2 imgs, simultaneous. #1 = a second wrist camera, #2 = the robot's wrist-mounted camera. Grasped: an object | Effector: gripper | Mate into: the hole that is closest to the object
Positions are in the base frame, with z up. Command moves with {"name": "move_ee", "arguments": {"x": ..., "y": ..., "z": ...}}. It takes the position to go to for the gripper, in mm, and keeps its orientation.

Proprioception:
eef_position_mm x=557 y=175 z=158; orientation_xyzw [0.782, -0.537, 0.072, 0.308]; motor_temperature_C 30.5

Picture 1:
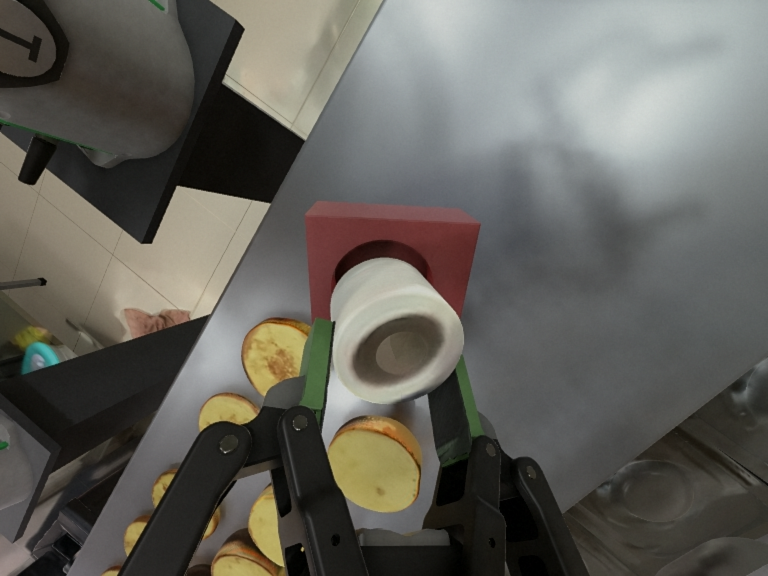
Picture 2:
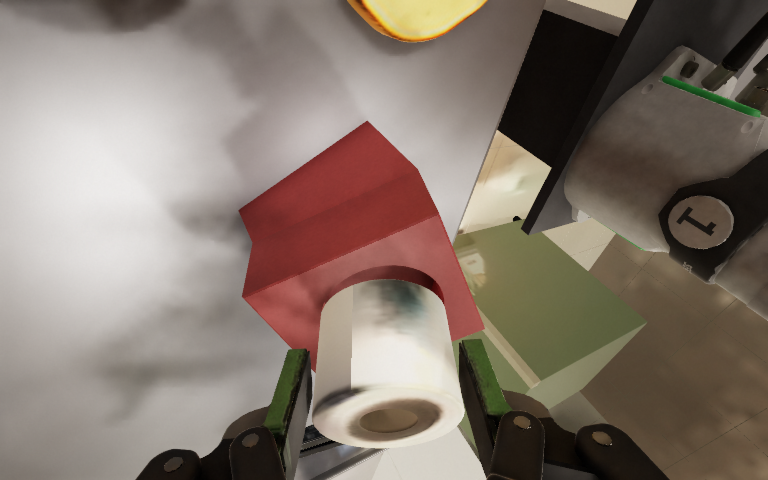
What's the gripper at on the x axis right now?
557
